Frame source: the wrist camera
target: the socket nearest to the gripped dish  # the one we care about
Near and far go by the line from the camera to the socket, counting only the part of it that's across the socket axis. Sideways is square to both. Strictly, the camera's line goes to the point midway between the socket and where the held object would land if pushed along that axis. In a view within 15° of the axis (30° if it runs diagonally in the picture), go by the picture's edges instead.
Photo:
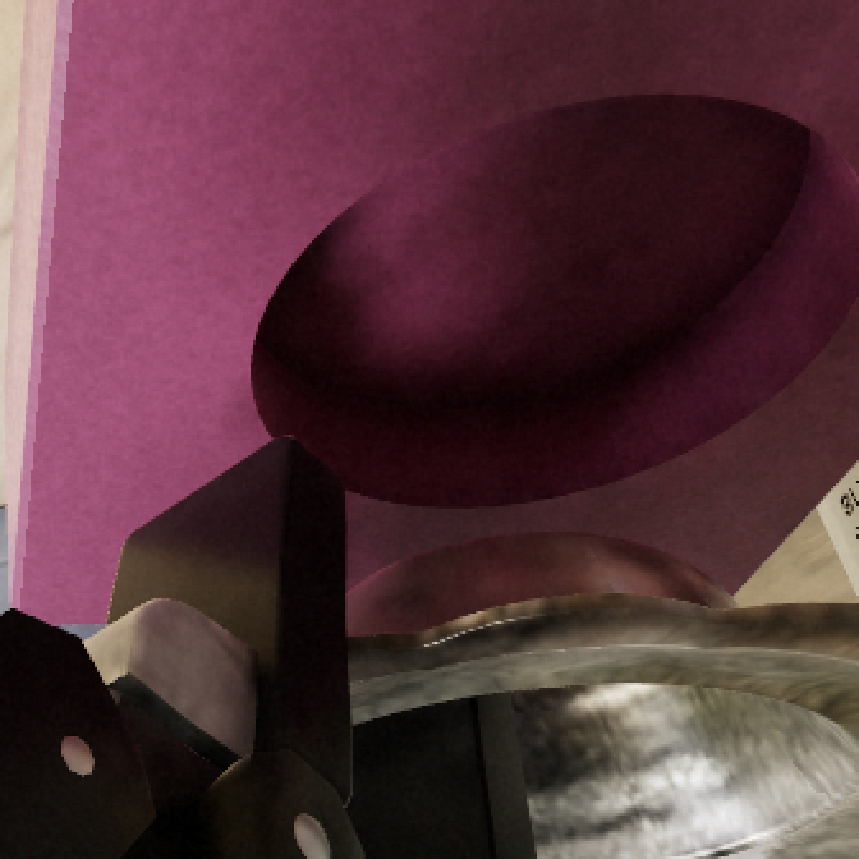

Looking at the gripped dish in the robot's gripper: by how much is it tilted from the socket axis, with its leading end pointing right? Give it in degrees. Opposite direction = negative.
7
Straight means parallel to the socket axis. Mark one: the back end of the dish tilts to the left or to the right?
left
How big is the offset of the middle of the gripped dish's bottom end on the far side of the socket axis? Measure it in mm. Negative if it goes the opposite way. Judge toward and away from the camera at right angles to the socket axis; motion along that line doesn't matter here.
29.3
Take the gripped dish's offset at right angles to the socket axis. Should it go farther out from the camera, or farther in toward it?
Farther in toward the camera, 29.3 mm.
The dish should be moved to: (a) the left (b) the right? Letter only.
b
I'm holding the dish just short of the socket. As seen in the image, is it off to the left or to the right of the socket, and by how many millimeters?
To the left, 13.1 mm
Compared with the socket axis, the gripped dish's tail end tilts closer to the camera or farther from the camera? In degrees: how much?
0 degrees
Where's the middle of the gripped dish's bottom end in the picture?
(509, 608)
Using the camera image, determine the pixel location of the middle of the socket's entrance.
(554, 339)
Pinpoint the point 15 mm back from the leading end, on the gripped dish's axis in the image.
(529, 736)
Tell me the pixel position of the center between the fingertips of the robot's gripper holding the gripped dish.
(313, 581)
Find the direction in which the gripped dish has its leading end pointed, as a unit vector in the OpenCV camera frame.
[-0.01, -0.81, 0.58]
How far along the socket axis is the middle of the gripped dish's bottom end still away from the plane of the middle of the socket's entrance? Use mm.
12.6 mm
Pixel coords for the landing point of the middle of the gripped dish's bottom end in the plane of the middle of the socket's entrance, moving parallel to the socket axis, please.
(482, 515)
